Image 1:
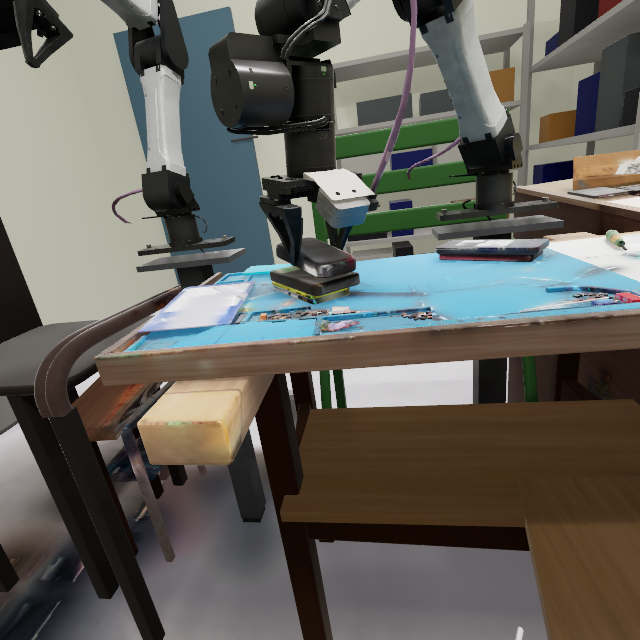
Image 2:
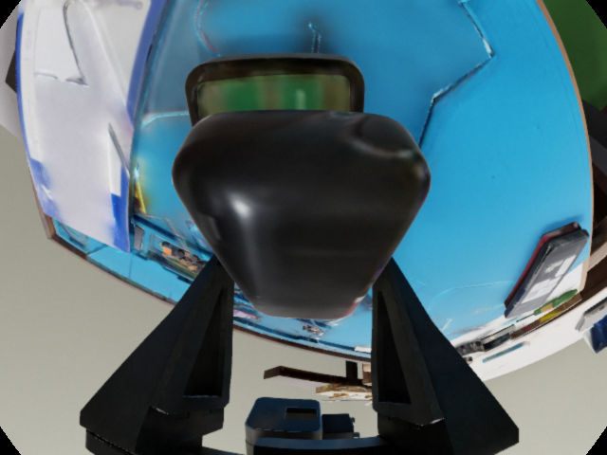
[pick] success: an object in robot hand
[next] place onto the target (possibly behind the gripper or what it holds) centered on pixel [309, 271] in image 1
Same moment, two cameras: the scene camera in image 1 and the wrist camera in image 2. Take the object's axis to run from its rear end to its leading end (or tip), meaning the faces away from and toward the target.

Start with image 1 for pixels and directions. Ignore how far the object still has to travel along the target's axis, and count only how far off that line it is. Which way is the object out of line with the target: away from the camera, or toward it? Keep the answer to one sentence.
It is out of line away from the camera.
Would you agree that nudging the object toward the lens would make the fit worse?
No
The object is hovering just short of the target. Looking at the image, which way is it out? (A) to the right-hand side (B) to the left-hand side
A
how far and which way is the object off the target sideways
6.5 mm right
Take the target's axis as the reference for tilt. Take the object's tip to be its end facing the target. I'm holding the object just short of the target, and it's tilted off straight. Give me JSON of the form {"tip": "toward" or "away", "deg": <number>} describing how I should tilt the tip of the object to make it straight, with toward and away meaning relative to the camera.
{"tip": "toward", "deg": 8}
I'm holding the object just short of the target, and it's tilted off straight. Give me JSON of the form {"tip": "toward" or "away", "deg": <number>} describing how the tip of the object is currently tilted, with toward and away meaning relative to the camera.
{"tip": "away", "deg": 8}
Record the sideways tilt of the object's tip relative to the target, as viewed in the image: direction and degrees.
Left, 5°
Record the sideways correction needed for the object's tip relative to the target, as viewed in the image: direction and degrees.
Right, 5°
